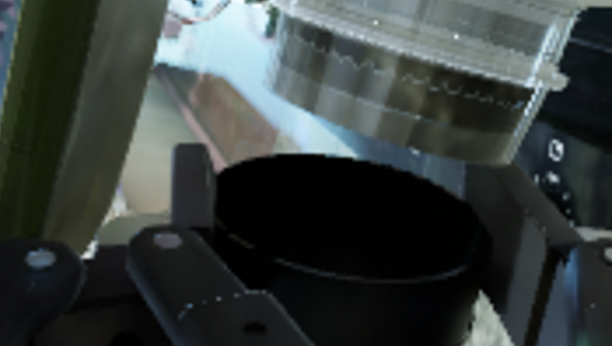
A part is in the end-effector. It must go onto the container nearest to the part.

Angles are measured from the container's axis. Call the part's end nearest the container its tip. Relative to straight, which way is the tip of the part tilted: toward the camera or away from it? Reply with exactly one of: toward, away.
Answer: toward
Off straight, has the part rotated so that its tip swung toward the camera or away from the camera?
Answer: Toward the camera
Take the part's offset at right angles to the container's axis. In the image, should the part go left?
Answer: No
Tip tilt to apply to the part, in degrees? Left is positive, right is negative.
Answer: -8°
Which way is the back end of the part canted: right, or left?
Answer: It's canted right.
